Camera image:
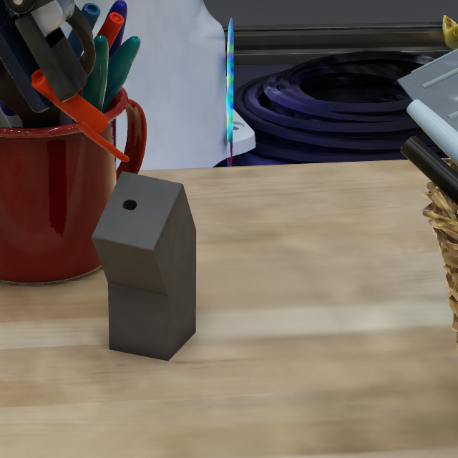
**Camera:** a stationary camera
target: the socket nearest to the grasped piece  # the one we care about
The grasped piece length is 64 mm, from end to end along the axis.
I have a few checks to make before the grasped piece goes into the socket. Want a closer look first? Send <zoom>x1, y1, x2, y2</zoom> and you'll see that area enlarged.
<zoom>80, 110, 200, 230</zoom>
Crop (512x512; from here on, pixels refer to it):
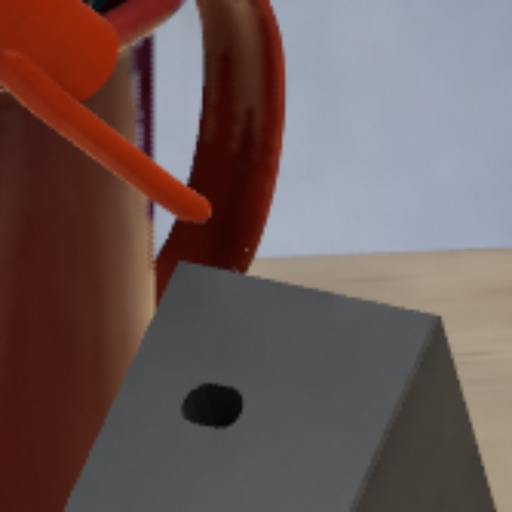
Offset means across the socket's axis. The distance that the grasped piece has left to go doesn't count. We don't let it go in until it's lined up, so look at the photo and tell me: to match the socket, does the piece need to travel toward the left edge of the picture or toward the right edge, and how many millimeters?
Toward the left edge, 4.8 mm
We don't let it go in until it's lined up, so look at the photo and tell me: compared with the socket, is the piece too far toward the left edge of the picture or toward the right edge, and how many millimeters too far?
Toward the right edge, 4.8 mm
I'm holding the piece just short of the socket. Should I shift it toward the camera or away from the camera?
I should shift it toward the camera.
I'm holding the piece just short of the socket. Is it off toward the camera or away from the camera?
It's off away from the camera.
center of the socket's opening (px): x=213, y=405
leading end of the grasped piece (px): x=202, y=216
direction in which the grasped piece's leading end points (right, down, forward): [0.54, 0.41, 0.73]
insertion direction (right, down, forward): [0.14, 0.56, 0.82]
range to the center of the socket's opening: 79.0 cm
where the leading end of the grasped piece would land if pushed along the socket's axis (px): x=244, y=345
